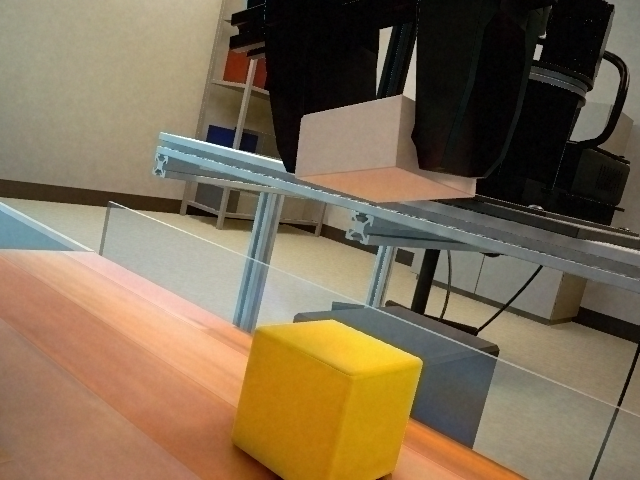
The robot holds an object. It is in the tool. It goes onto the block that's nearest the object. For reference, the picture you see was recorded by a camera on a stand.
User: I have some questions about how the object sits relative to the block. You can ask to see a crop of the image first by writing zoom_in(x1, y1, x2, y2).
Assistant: zoom_in(110, 10, 500, 400)
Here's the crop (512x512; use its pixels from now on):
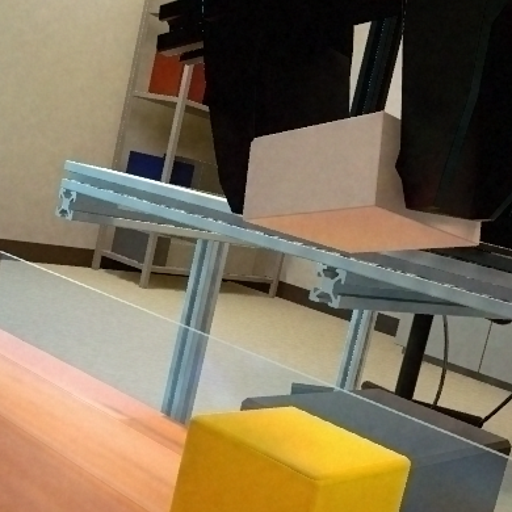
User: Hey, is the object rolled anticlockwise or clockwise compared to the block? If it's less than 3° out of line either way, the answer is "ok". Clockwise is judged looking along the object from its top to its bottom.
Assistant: clockwise
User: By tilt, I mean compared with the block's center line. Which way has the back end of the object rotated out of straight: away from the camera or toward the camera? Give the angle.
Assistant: Away from the camera, 13°
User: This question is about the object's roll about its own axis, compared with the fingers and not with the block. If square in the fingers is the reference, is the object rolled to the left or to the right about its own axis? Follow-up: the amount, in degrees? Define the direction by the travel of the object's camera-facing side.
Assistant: left, 6°
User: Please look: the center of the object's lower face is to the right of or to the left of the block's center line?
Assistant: right
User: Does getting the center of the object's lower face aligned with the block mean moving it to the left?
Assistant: yes
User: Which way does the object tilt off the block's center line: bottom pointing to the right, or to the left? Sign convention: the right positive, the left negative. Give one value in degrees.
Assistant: +8
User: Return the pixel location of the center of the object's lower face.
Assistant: (360, 233)
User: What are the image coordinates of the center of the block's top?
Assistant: (303, 436)
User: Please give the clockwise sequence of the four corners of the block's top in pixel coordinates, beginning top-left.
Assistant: (186, 413), (292, 404), (416, 459), (317, 479)
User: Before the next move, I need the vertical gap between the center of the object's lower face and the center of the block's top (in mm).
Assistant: 37 mm
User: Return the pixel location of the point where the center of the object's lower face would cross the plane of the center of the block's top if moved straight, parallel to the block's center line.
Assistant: (310, 440)
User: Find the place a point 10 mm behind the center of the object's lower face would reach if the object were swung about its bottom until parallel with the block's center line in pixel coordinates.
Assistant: (374, 175)
